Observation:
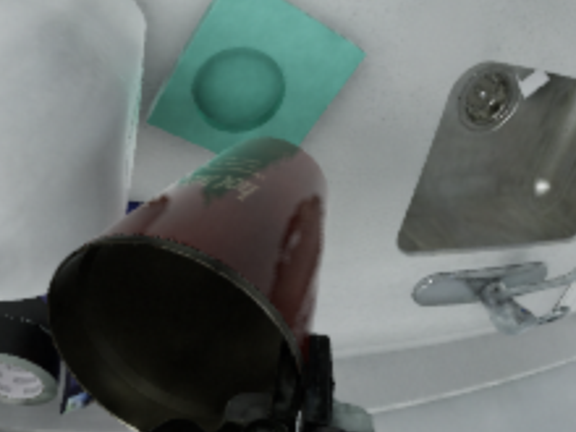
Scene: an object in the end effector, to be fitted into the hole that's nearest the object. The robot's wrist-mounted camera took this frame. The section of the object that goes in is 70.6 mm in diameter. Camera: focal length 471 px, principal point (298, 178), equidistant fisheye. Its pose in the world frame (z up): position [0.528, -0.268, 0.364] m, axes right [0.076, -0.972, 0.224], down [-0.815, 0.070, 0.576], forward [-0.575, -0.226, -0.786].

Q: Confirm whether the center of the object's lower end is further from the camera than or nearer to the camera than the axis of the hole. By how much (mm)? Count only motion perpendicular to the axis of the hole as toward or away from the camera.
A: Unclear from this view: probably between 4.0 mm nearer and 6.0 mm further. I'd look again from closer, or from another side.

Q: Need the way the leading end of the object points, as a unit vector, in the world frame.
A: [-0.24, -0.41, -0.88]

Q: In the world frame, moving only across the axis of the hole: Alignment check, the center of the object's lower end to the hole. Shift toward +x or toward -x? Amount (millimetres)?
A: Unclear from this view: somewhere between 8.0 mm -x and 2.0 mm +x. A closer look or another angle would help.

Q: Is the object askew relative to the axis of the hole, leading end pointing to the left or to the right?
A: Right

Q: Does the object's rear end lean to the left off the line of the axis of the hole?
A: Yes

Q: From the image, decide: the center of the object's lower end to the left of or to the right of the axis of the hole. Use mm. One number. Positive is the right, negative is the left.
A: 0.6

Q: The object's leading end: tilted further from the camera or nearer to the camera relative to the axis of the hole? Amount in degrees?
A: Further, 21 degrees
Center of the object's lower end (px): (269, 195)
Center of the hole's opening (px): (238, 91)
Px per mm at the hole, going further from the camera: 1.1
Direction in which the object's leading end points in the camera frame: [0.18, -0.34, 0.92]

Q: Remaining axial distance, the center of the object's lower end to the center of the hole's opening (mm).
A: Unclear from this far: about 119 to 158 mm. A closer look would settle it.
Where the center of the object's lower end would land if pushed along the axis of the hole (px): (239, 90)
